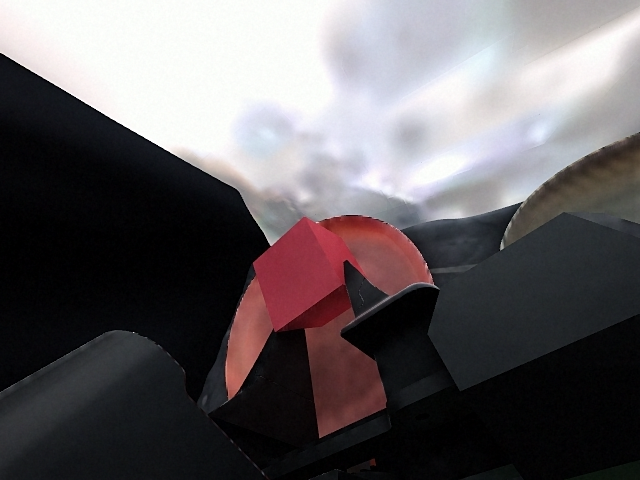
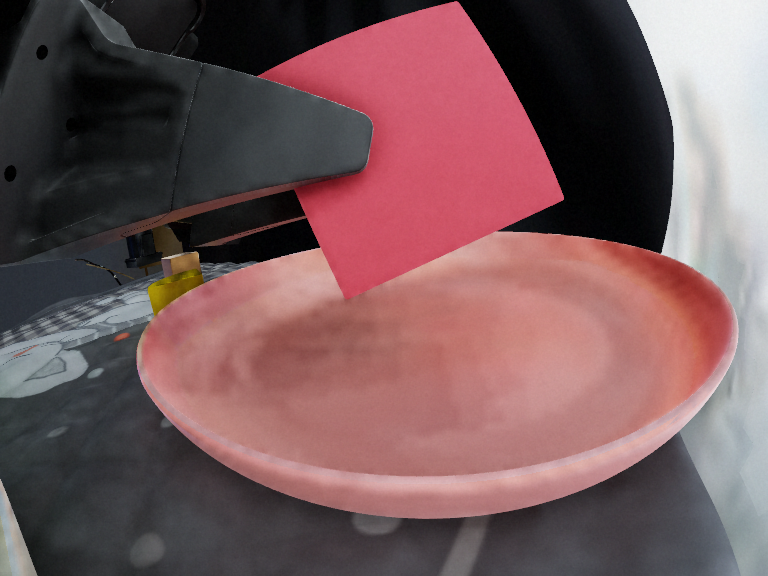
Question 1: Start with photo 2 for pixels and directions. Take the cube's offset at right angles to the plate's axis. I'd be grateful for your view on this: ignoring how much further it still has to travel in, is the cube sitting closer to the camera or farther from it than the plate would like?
closer
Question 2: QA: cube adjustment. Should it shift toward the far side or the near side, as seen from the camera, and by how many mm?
Far side, 33 mm
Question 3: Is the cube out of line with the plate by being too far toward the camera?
Yes
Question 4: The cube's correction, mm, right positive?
-3 mm
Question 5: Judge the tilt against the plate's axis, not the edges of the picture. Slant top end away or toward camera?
toward
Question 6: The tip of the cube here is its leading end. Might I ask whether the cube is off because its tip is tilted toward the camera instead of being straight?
Yes
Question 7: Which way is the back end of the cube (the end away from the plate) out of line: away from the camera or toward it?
Away from the camera
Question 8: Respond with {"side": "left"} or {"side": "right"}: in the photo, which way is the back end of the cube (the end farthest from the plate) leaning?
{"side": "left"}
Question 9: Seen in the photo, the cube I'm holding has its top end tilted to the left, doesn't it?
Yes
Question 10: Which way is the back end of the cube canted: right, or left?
It's canted left.
